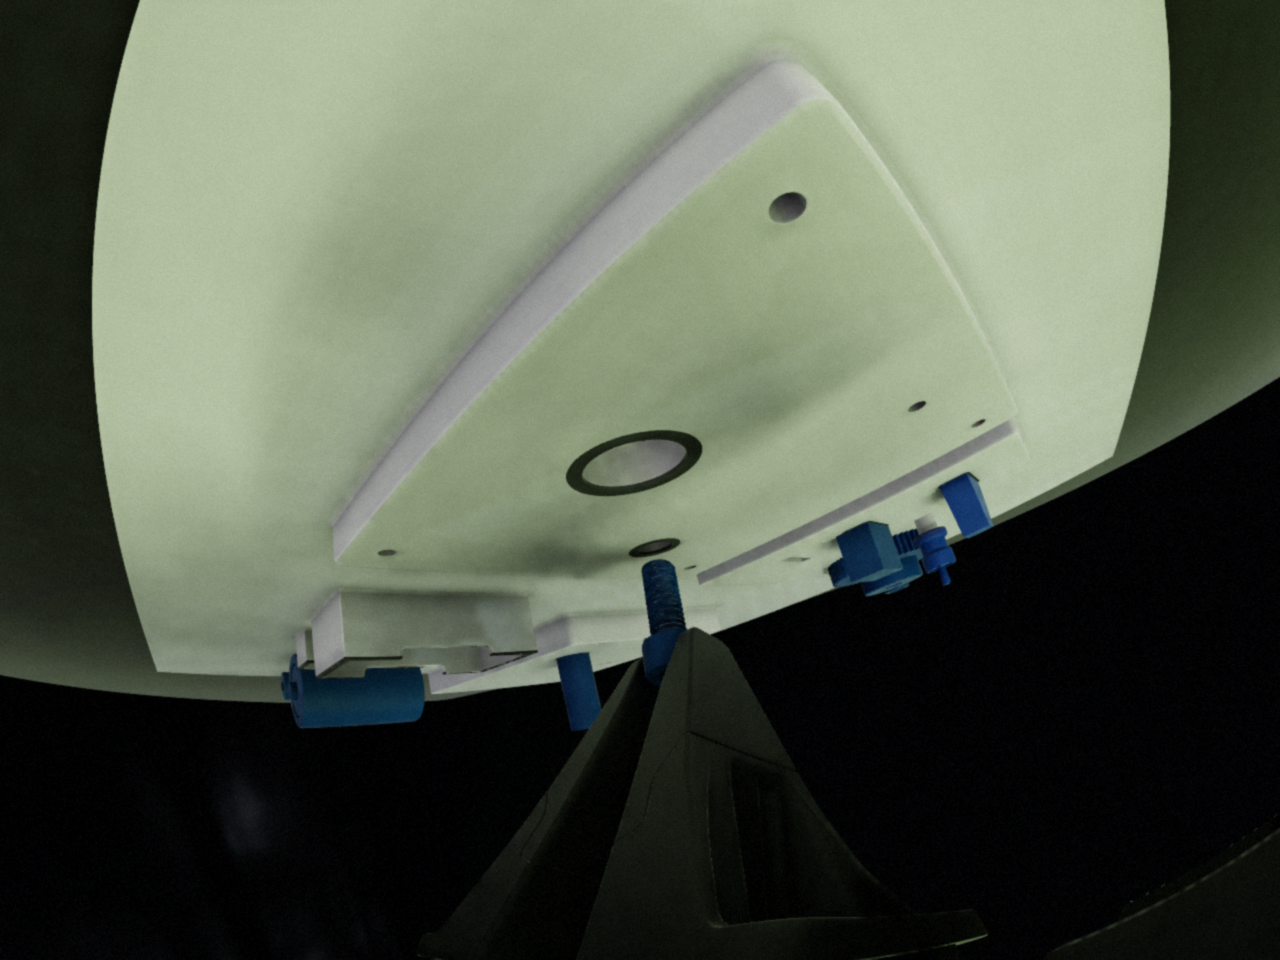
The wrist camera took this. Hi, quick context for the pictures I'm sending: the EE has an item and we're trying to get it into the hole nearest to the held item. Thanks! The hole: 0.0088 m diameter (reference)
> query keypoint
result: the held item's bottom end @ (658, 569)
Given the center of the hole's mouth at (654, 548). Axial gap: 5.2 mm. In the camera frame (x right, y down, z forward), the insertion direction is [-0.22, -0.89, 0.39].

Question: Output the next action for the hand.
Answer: Tilt the item's tail end 3.7° right and 22.5° farther from the camera, pivoting on its leading end. Then push it straight in.
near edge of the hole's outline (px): (653, 543)
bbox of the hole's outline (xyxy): [636, 541, 672, 554]
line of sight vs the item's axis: 54.0°
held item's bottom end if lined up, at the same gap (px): (659, 568)
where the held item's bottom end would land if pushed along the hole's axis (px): (653, 548)
